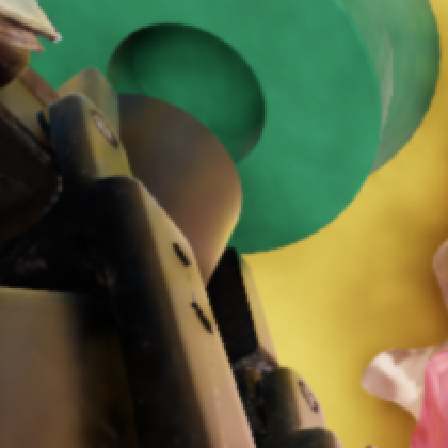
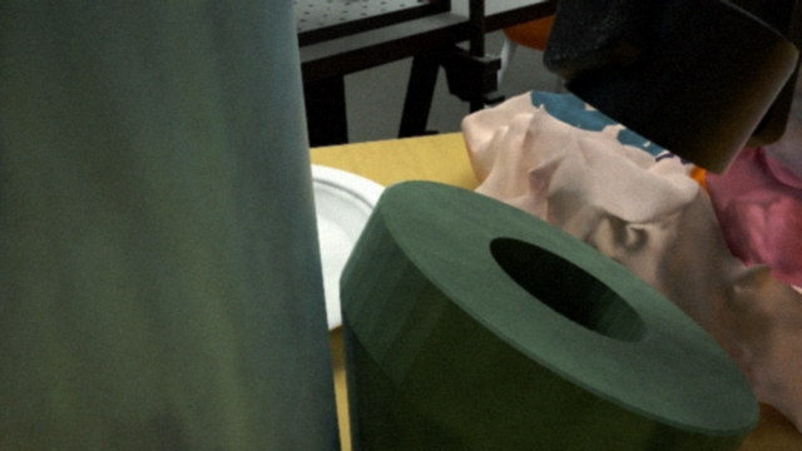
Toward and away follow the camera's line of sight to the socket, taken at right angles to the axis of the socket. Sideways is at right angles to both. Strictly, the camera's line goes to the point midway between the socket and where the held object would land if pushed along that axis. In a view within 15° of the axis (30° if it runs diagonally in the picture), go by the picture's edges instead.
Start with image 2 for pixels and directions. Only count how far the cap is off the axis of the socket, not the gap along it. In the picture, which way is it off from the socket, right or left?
left
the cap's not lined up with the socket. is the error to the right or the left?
to the left
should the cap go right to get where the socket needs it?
yes
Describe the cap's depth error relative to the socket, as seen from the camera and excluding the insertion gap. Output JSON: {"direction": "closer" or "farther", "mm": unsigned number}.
{"direction": "farther", "mm": 5.1}
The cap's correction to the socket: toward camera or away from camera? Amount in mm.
Toward camera, 5.1 mm.
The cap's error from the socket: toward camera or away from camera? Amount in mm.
Away from camera, 5.1 mm.
